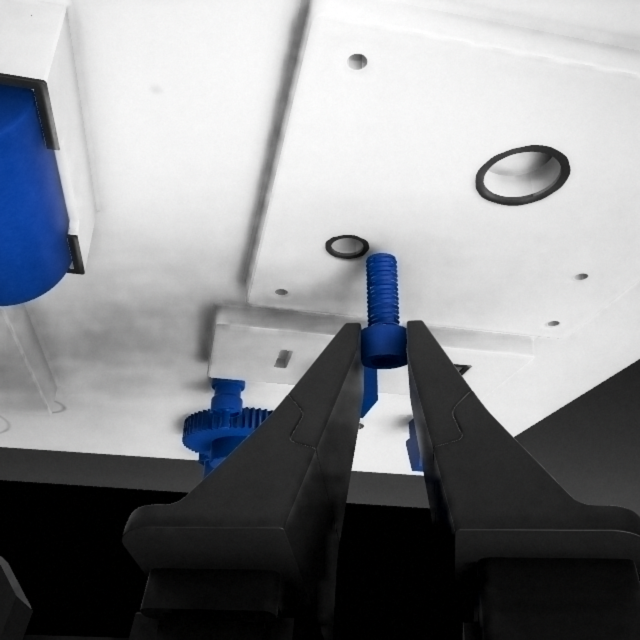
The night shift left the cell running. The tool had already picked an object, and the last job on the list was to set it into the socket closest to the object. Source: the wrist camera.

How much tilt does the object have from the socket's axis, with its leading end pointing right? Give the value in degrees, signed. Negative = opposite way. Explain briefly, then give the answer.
Leading end at (381, 259)
20 mm back along its center line: (383, 331)
If it were straight, that would be at (383, 327)
The difference has a component of 0.6 px right
At about 3.98 px/mm, that's 0.6 / 3.98 = 0.2 mm
Its tail end leans asin(0.2 / 20) = 1° that way, so its leading end points left
So: -1
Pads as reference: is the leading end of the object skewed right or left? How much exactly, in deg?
Left, 1°
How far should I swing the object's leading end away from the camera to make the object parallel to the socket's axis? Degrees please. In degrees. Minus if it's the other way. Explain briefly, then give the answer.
If it were straight, the object would be seen about 58° from end-on
It's seen about 64° from end-on
Its tail end leans 64 - 58 = 6° away from the camera, so its leading end points towards the camera
So: 6
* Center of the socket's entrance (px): (347, 247)
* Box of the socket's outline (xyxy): [330, 238, 363, 255]
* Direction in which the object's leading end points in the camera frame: [0.00, -0.93, 0.36]
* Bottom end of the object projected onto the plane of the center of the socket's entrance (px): (380, 244)
